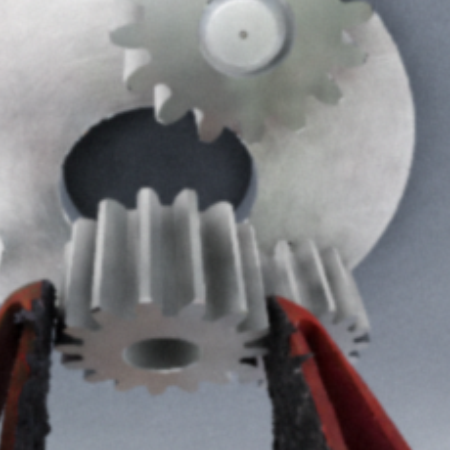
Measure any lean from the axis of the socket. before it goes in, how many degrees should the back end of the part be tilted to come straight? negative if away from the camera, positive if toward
+7°
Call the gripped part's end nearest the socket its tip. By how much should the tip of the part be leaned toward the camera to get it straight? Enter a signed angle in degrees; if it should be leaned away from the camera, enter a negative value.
-7°
